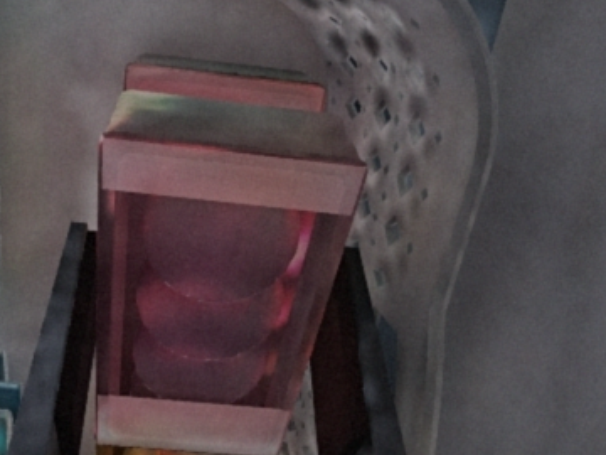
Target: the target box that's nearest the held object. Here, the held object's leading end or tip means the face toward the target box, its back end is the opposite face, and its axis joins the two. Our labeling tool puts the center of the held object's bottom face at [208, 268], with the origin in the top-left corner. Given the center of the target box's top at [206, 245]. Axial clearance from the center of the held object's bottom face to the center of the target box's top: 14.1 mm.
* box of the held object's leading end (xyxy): [108, 88, 346, 393]
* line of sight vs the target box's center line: 26°
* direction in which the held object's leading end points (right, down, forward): [0.00, -0.60, 0.80]
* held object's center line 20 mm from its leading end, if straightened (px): [209, 310]
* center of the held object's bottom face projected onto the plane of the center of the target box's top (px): [207, 244]

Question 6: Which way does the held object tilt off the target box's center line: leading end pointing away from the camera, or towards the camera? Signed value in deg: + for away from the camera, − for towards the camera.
-11

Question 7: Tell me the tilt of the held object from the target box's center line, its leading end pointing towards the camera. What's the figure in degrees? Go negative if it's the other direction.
11

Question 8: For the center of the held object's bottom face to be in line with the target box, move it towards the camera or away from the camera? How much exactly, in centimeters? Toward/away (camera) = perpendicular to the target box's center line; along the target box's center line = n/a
away, 0.02 cm

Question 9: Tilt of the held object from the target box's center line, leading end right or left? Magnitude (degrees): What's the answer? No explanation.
right, 1°

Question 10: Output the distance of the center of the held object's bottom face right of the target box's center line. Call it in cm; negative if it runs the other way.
0.04
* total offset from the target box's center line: 0.04 cm
